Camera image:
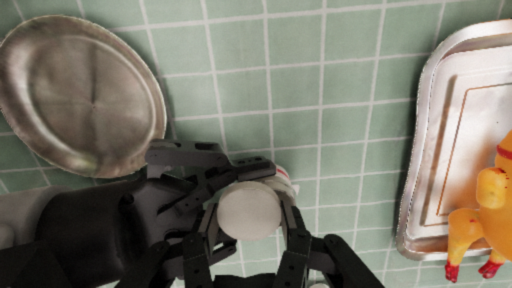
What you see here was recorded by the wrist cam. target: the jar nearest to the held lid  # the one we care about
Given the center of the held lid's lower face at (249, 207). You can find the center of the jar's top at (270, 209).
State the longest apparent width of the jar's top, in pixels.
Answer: 53
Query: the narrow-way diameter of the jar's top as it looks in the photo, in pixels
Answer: 42
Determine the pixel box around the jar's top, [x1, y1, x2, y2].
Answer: [244, 188, 296, 229]
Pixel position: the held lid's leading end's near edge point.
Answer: (247, 180)
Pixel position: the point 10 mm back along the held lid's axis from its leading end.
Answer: (249, 215)
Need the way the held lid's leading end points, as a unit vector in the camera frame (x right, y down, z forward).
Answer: [-0.01, -0.36, 0.93]
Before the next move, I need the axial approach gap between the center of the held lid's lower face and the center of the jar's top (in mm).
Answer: 1.8
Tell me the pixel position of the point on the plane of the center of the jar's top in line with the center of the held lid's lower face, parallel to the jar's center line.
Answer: (249, 206)
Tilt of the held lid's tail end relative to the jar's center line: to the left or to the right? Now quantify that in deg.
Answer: 1° left
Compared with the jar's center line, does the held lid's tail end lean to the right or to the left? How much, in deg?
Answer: 1° left
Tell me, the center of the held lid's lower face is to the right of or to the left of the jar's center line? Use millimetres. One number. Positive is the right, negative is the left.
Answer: -18.0
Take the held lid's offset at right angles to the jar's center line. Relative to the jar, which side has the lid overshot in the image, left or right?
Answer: Left
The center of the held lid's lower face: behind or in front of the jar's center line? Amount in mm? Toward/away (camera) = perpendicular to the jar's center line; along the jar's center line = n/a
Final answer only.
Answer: 5.3 mm in front
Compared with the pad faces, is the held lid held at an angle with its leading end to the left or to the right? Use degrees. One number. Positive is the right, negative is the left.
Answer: 0
